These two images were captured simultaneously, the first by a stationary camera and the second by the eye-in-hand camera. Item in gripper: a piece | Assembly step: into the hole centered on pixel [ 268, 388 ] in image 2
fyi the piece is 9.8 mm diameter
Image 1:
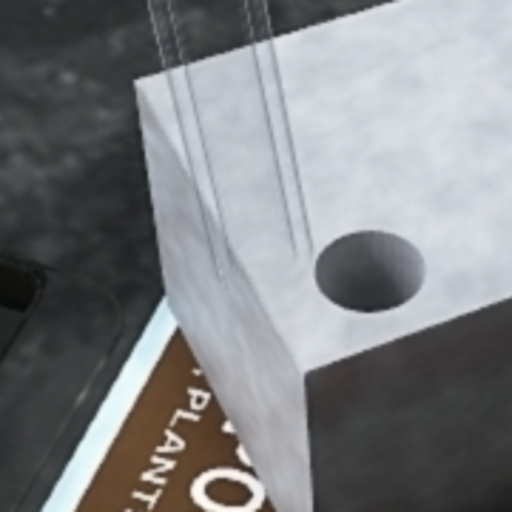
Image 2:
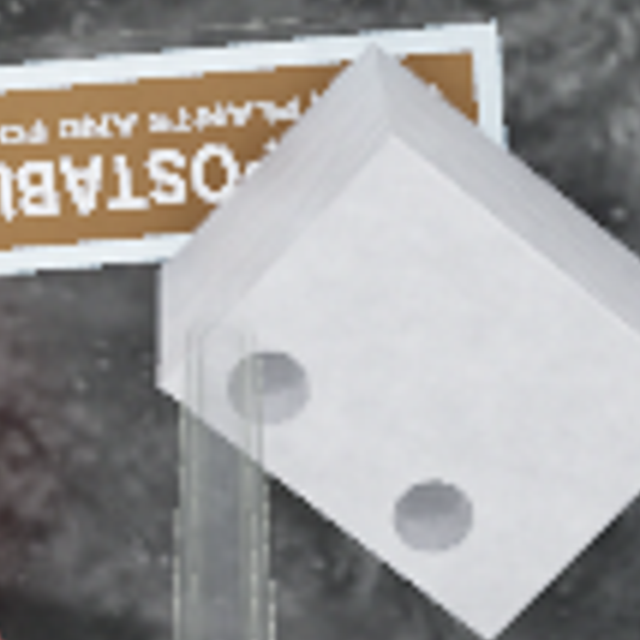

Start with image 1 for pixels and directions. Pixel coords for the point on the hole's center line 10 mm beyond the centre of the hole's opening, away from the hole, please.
(368, 200)
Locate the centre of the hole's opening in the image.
(369, 270)
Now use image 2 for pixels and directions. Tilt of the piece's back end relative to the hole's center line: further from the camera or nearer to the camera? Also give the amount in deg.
5.6 deg nearer
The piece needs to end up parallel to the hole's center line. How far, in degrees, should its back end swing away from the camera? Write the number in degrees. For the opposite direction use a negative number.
+5.6
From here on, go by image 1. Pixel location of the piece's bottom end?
(263, 260)
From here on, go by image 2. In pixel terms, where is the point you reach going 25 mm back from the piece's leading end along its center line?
(222, 418)
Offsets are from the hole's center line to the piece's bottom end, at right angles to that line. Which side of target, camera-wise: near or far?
Near.
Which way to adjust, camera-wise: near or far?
Far.
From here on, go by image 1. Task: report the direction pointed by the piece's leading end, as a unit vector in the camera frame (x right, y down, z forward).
[0.09, 0.70, 0.71]
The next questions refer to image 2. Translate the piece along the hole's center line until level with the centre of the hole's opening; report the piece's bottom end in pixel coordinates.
(220, 331)
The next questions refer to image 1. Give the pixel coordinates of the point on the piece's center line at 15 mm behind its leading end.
(239, 147)
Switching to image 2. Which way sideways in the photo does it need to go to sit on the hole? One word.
right
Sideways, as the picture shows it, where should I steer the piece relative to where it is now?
Further right
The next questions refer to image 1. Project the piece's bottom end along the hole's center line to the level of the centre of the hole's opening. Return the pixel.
(266, 289)
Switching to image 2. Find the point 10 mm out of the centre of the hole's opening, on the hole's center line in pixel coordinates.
(271, 423)
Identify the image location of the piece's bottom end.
(221, 345)
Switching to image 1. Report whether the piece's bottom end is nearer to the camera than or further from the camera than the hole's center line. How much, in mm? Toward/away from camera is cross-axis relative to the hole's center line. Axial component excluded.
2 mm nearer
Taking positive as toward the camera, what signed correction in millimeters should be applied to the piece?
-2 mm
